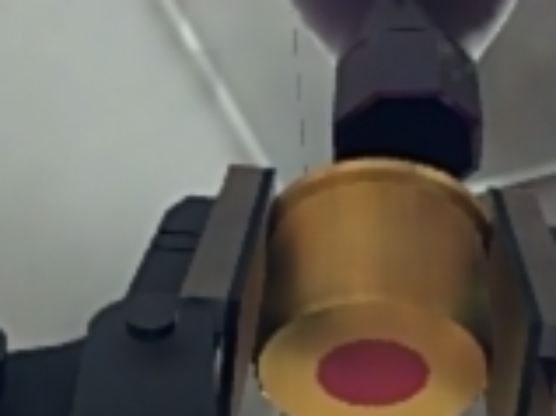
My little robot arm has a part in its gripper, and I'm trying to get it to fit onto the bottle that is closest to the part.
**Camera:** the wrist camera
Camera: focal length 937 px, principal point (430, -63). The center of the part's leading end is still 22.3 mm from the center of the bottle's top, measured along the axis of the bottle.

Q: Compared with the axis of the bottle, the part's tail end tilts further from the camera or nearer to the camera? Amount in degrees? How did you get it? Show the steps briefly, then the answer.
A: Leading end at (377, 243)
10 mm back along its center line: (375, 304)
If it were straight, that would be at (376, 302)
The difference has a component of 1.4 px further from the camera
At about 5.0 px/mm, that's 1.4 / 5.0 = 0.3 mm
Its tail end leans asin(0.3 / 10) = 2° that way, so its leading end points nearer to the camera
Answer: 2° further
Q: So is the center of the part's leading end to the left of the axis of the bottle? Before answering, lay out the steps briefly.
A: Leading end at (377, 243), bottle at (407, 147)
Gap along the axis ≈ 22.3 mm
Pushed straight on, it lands at (379, 134)
Its miss has a component of 28.6 px to the left
Scale that way ≈ 6.15 px/mm
Offset = 28.6 / 6.15 = 4.7 mm
Answer: yes
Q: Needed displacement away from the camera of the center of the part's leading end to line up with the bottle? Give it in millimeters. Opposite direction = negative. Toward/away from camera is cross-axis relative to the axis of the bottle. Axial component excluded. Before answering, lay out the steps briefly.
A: Leading end at (377, 243), bottle at (407, 147)
Gap along the axis ≈ 22.3 mm
Pushed straight on, it lands at (379, 134)
Its miss has a component of 13.4 px nearer to the camera
Scale that way ≈ 4.61 px/mm
Offset = 13.4 / 4.61 = 2.9 mm
Answer: 2.9
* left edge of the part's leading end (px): (260, 243)
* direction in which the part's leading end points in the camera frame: [-0.02, -0.53, 0.85]
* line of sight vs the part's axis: 50°
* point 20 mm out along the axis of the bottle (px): (409, 244)
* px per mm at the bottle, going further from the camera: 4.6
